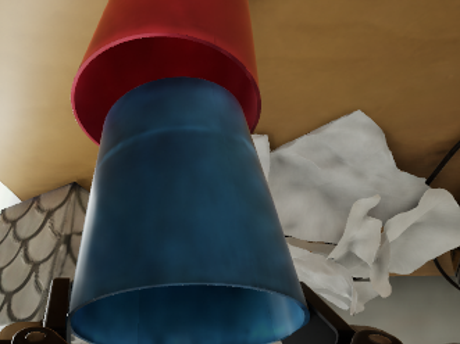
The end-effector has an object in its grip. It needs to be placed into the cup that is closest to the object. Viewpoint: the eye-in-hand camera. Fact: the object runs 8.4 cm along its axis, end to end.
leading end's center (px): (172, 130)
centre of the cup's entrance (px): (162, 113)
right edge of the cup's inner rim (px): (254, 123)
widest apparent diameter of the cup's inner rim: 183 px
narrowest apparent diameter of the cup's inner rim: 130 px
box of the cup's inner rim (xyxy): [74, 37, 257, 167]
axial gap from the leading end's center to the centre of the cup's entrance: 6 mm
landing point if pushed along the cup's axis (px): (173, 118)
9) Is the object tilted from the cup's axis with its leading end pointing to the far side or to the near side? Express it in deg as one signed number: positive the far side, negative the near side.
+1.9
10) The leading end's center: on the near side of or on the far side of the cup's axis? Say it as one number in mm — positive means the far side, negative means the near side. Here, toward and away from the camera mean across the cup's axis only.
+2
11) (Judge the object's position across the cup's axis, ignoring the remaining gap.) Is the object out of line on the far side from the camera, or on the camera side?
On the far side from the camera, 2 mm.
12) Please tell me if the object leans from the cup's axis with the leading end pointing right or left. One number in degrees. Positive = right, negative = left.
-8.4
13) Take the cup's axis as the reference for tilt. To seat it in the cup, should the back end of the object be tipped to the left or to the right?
left
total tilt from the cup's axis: 8.7°
